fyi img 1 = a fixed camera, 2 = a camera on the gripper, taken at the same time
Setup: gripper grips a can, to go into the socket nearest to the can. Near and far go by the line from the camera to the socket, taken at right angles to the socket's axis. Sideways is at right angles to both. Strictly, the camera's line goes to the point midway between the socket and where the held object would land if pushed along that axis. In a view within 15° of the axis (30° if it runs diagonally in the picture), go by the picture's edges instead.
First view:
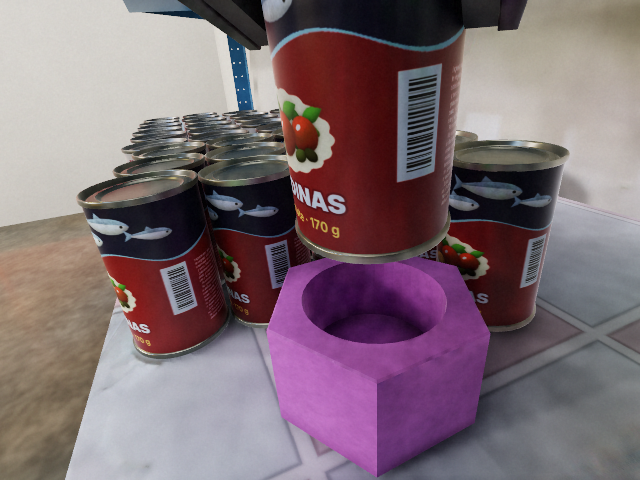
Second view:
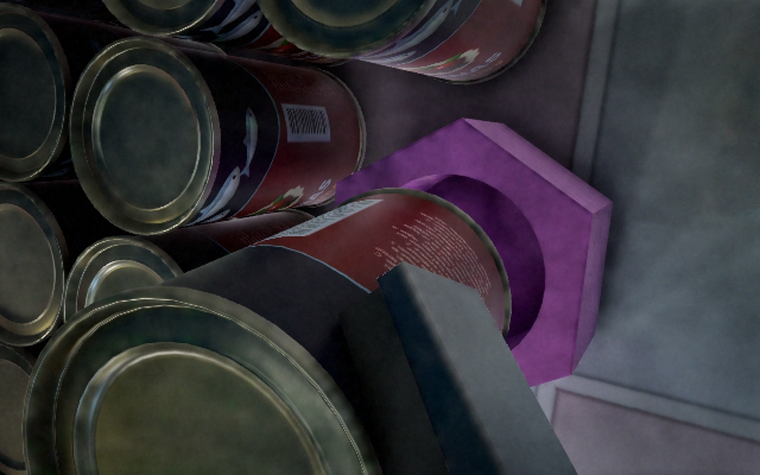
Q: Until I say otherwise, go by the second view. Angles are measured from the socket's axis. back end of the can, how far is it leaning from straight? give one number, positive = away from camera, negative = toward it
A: -2°

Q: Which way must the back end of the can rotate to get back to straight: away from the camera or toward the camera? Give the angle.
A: Away from the camera, 2°

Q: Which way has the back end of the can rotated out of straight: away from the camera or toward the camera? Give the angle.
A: Toward the camera, 2°

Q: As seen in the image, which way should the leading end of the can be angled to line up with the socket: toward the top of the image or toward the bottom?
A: bottom

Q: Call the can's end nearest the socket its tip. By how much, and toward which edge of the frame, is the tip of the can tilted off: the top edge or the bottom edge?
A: 7° toward the top edge

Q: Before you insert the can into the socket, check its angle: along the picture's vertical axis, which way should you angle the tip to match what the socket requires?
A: Down
